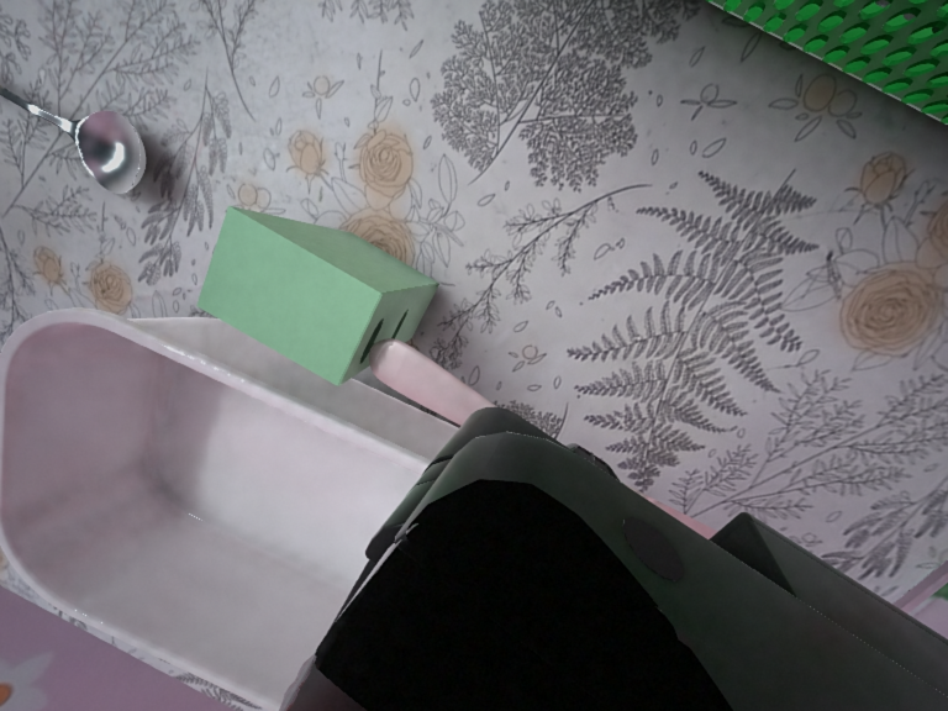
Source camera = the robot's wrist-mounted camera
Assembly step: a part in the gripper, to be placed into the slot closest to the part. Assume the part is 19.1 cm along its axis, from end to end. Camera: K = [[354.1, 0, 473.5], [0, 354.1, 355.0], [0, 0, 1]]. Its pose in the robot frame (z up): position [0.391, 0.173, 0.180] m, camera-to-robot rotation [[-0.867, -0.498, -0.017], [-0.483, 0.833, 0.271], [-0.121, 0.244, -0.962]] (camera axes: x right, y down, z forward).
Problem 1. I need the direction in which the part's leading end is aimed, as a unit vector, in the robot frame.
[1.00, 0.00, -0.06]
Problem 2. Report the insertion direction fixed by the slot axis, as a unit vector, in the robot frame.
[1.00, 0.00, 0.00]
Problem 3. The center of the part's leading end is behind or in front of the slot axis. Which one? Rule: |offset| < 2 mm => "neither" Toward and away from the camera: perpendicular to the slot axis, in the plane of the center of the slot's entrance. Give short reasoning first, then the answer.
Leading end at (370, 349), slot at (371, 341)
Gap along the axis ≈ 1.1 mm
Pushed straight in, it lands at (367, 347)
Its miss has a component of 0.0 px toward the viewer
Scale that way ≈ 0.75 px/mm
Offset = 0.0 / 0.75 = 0.0 mm
=> neither
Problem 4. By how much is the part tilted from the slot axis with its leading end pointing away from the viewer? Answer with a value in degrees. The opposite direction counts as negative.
3
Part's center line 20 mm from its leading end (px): (421, 379)
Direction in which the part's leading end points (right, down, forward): [-0.86, -0.51, 0.04]
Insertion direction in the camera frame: [-0.87, -0.50, -0.02]
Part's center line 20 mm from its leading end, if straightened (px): (422, 378)
